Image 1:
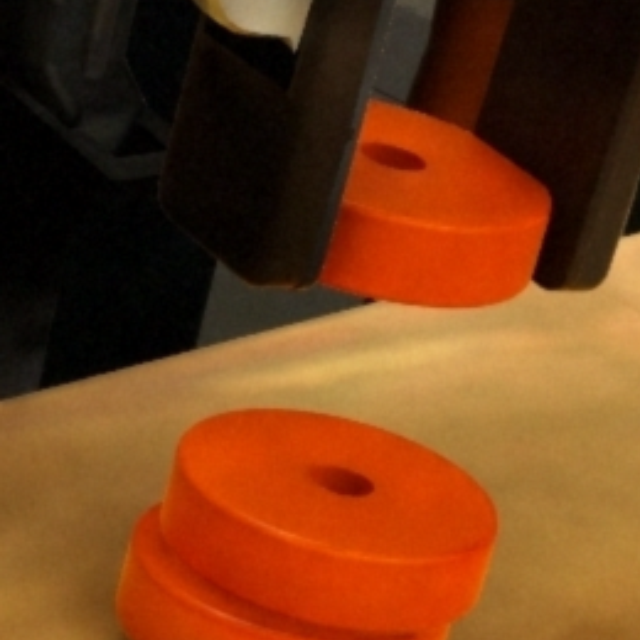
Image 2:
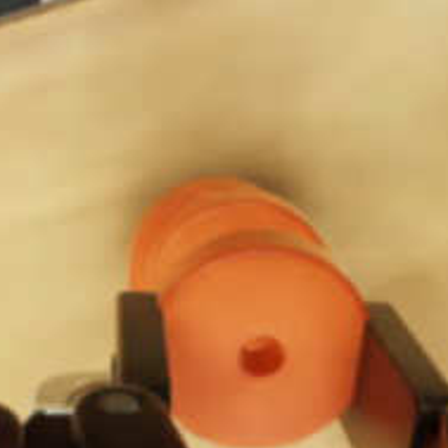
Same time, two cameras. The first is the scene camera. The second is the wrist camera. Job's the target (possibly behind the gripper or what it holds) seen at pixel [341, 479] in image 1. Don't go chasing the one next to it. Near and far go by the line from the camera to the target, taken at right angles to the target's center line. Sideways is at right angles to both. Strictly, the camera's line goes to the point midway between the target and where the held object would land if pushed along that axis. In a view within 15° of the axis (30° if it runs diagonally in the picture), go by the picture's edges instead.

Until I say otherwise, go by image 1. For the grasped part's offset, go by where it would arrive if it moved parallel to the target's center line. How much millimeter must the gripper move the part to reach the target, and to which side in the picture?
4.3 mm to the right

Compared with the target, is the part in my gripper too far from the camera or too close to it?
It's too far from the camera.

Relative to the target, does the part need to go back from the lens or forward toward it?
Forward toward the lens, 1.6 mm.
